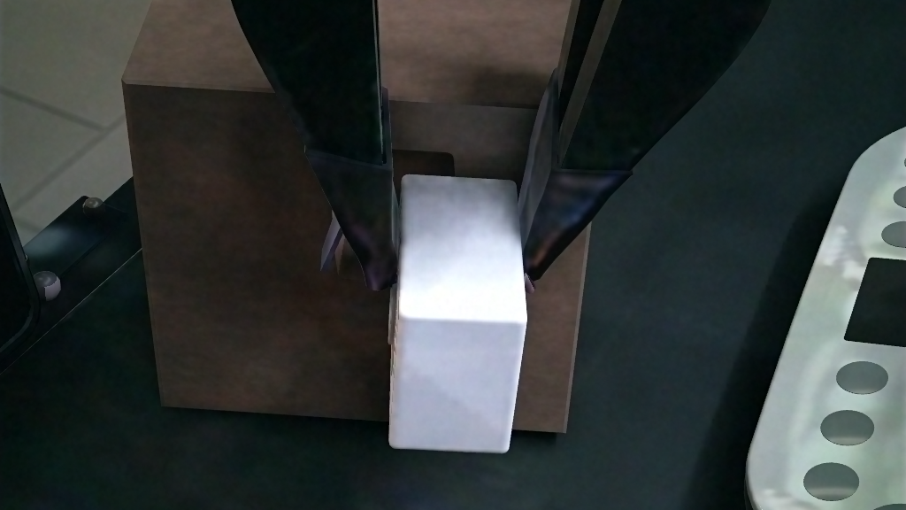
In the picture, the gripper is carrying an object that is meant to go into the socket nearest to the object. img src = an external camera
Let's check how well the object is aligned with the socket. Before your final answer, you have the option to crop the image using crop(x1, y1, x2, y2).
crop(260, 60, 660, 460)
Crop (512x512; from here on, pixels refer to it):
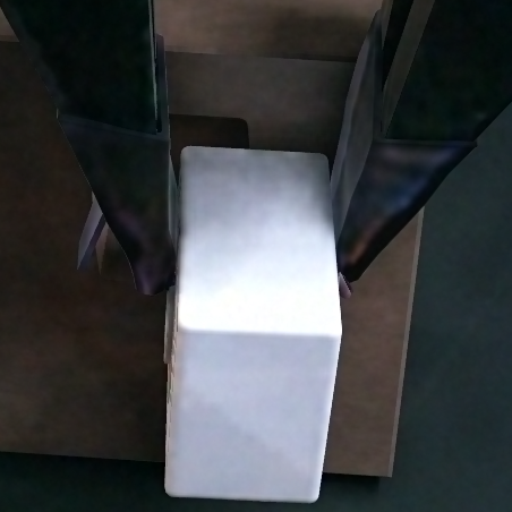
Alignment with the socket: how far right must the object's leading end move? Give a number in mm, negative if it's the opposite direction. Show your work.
Leading end at [246, 234], socket at [171, 201]
Gap along the axis ≈ 5.2 mm
Pushed straight in, it lands at [248, 210]
Its miss has a component of 78.0 px right
Scale that way ≈ 7.29 px/mm
Offset = 78.0 / 7.29 = 10.7 mm
Answer: -10.7
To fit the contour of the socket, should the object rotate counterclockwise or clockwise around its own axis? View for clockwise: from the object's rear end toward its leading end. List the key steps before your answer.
Across its leading end, its midline runs from [174, 230] to [317, 238]
Matched to the socket, that would run from [174, 232] to [318, 235]
So it's rolled about 2° clockwise
Answer: counterclockwise
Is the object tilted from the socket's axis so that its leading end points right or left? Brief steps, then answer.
Leading end at [246, 234]
30 mm back along its center line: [249, 382]
If it were straight, that would be at [232, 388]
The difference has a component of 16.0 px right
At about 8.09 px/mm, that's 16.0 / 8.09 = 2.0 mm
Its rear end leans asin(2.0 / 30) = 4° that way, so its leading end points left
Answer: left
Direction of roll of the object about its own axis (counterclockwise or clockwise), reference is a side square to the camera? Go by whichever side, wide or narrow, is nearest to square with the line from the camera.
clockwise
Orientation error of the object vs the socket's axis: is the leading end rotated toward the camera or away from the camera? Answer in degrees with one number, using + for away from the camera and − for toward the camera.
3
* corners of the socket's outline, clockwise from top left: [90, 108], [254, 118], [246, 288], [93, 278]
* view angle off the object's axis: 37 degrees
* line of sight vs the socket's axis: 39 degrees
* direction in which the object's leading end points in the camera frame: [-0.01, -0.61, 0.79]
